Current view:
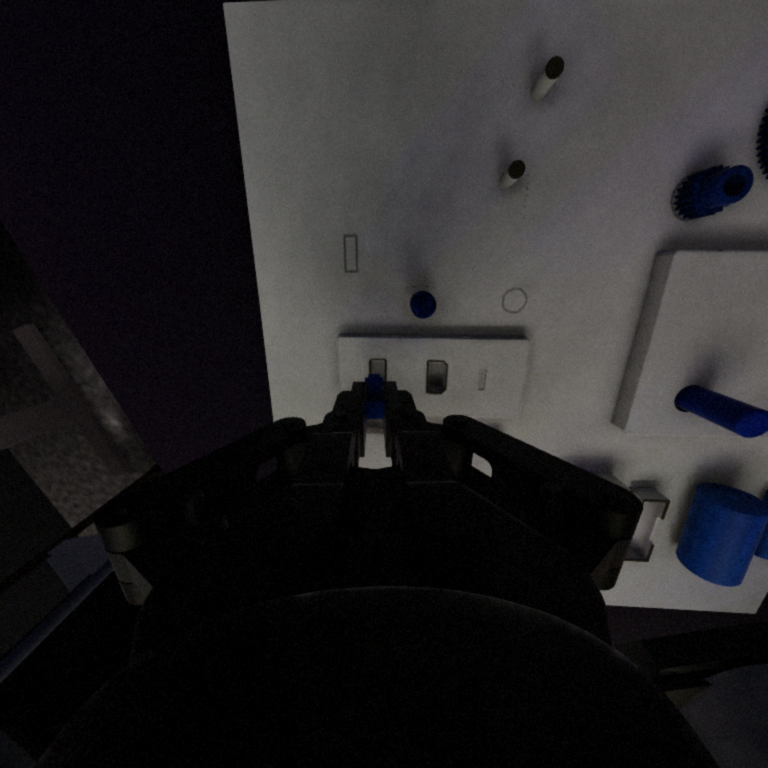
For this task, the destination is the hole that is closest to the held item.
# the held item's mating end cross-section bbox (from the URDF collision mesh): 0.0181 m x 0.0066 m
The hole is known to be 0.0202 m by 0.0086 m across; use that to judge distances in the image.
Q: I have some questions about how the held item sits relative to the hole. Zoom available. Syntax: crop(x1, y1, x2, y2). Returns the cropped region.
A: crop(320, 320, 420, 420)
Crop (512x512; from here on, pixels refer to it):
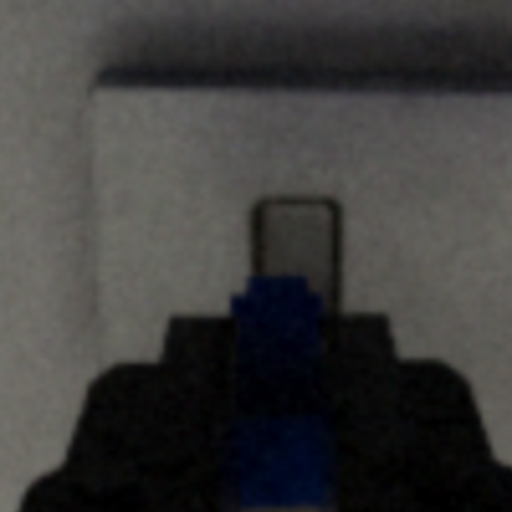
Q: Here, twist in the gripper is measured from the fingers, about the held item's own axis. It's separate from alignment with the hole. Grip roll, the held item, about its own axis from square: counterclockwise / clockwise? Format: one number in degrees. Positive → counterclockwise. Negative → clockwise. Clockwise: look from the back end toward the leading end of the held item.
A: 3
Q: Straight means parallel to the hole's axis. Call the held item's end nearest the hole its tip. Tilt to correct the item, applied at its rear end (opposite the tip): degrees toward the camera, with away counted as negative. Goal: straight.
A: 3°
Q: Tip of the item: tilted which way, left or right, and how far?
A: 6° to the left
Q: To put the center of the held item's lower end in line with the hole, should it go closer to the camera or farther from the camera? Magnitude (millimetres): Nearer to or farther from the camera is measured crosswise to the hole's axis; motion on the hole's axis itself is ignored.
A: 0.1 mm closer
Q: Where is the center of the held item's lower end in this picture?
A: (282, 350)
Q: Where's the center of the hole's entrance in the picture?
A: (297, 285)
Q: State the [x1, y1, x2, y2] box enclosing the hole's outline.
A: [261, 205, 331, 363]
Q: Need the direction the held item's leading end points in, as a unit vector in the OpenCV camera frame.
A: [-0.04, -0.39, 0.92]
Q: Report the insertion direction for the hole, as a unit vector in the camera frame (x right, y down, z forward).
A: [0.06, -0.32, 0.95]
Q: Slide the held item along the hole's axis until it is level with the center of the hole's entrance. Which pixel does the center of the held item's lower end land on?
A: (298, 286)
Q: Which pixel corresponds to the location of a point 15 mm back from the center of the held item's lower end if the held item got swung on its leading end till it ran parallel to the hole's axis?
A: (269, 400)
